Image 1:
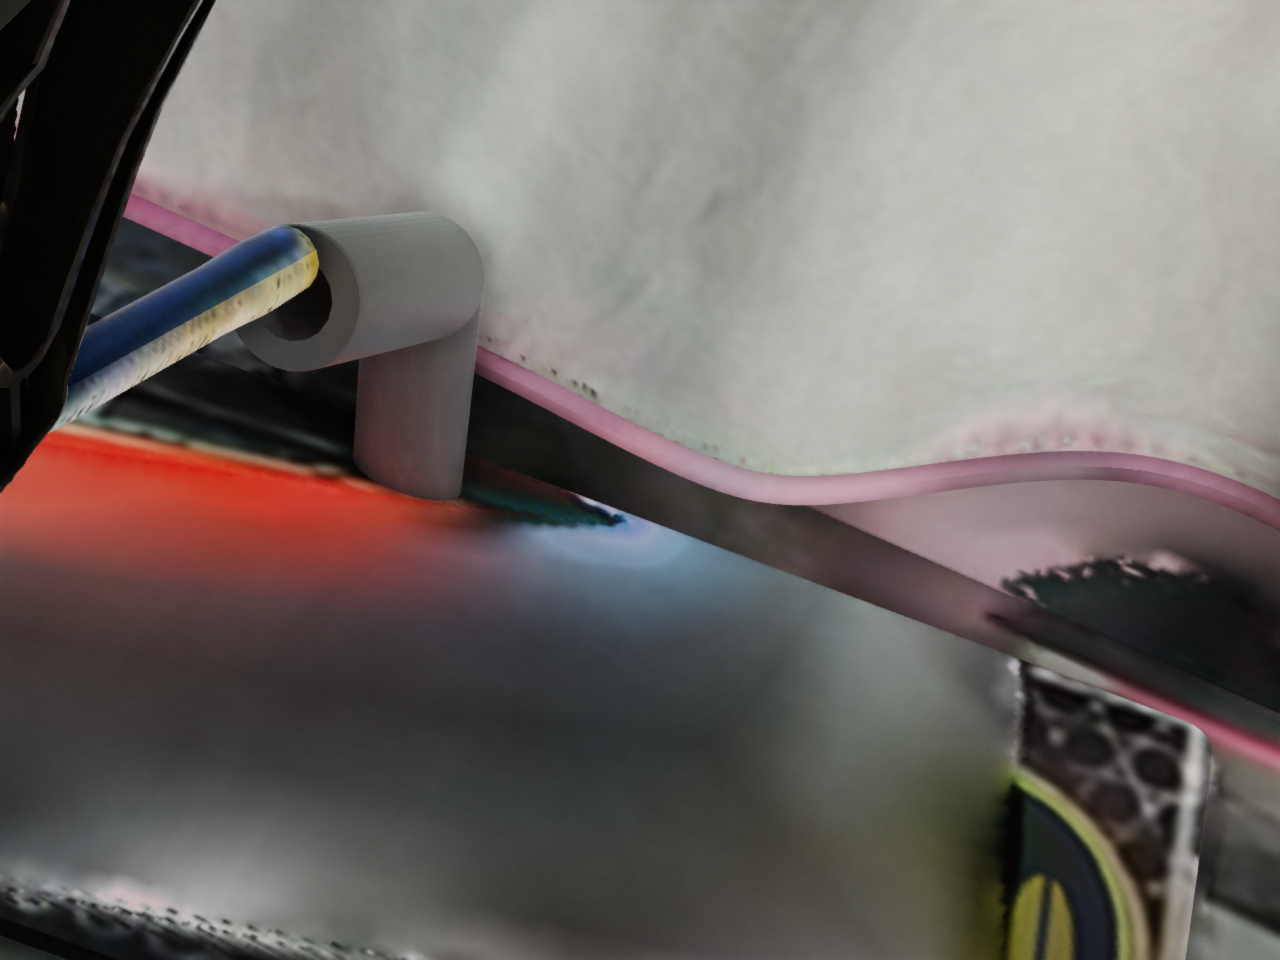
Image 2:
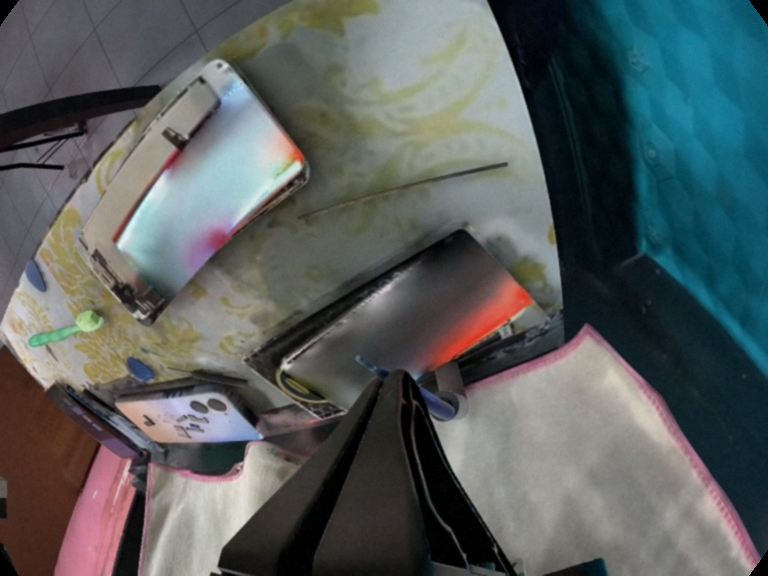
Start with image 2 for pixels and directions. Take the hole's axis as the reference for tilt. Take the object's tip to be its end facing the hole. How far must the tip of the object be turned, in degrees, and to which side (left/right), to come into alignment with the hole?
5 degrees, left
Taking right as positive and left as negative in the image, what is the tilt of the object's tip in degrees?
5°
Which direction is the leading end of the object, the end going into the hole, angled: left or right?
right
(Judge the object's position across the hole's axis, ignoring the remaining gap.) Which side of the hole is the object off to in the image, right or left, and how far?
Right, 2 mm
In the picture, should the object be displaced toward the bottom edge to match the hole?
No
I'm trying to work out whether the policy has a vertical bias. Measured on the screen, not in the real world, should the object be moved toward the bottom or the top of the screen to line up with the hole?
Top
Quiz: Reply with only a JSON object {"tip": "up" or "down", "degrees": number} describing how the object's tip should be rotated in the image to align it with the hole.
{"tip": "up", "degrees": 10}
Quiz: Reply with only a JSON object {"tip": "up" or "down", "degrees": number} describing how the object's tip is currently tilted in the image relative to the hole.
{"tip": "down", "degrees": 10}
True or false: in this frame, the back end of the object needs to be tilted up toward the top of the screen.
False
